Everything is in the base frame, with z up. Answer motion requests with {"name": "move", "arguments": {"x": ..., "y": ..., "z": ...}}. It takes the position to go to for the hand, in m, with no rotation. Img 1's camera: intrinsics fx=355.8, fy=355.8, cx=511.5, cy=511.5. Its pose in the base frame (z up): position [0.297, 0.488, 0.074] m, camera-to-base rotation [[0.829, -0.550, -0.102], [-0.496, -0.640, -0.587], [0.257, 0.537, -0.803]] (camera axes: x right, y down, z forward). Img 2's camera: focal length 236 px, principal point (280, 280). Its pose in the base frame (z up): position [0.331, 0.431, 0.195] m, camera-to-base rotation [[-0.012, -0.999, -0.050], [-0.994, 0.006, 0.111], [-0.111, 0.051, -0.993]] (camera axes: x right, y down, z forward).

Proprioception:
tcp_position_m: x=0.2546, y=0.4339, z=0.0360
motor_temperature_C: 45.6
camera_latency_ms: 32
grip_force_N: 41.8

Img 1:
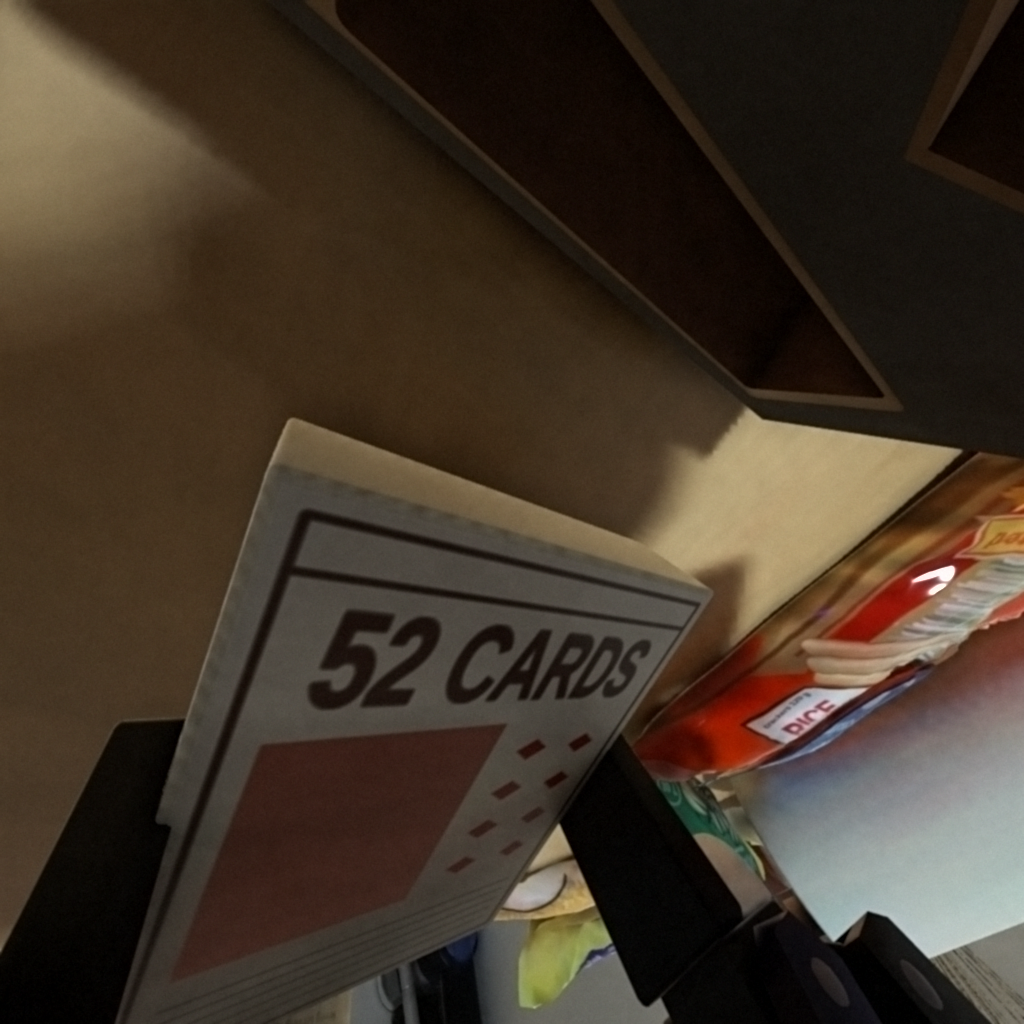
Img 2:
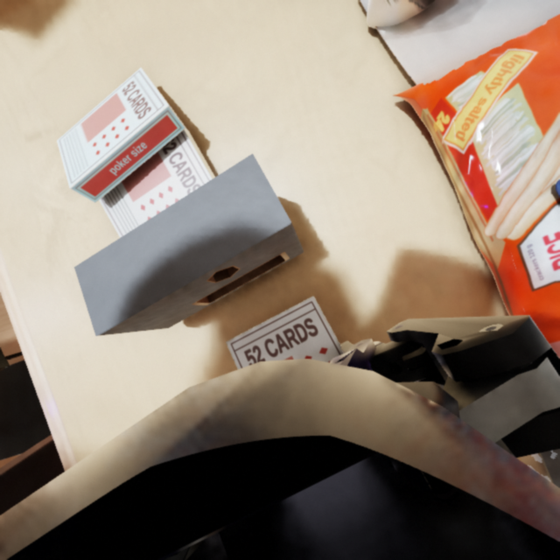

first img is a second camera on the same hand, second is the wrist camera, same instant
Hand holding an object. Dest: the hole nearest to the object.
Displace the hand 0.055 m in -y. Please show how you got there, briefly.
Now at x=0.2546, y=0.4339, z=0.0360
Move by x=0.0000, y=-0.0550, z=0.0000
x: 0.2546 + 0.0000 = 0.2546
y: 0.4339 - 0.0550 = 0.3789
z: 0.0360 + 0.0000 = 0.0360
Final answer: {"name": "move", "arguments": {"x": 0.2546, "y": 0.3789, "z": 0.0360}}

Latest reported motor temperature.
45.6 C
